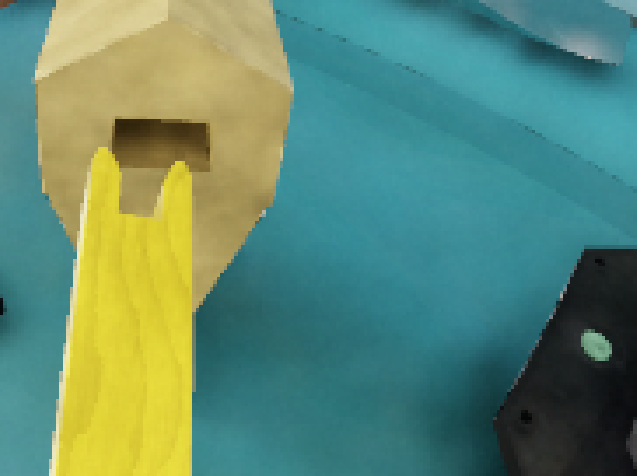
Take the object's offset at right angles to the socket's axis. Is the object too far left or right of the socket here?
left
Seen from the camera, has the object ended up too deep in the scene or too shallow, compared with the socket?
Too shallow
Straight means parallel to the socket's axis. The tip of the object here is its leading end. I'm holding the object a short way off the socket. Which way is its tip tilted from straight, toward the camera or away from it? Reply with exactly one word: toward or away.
toward
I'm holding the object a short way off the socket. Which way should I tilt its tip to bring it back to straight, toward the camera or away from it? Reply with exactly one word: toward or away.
away
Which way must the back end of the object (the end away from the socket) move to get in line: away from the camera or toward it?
Toward it
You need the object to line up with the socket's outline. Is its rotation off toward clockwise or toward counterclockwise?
It's off toward clockwise.
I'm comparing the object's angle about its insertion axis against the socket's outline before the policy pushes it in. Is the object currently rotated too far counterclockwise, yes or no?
No.
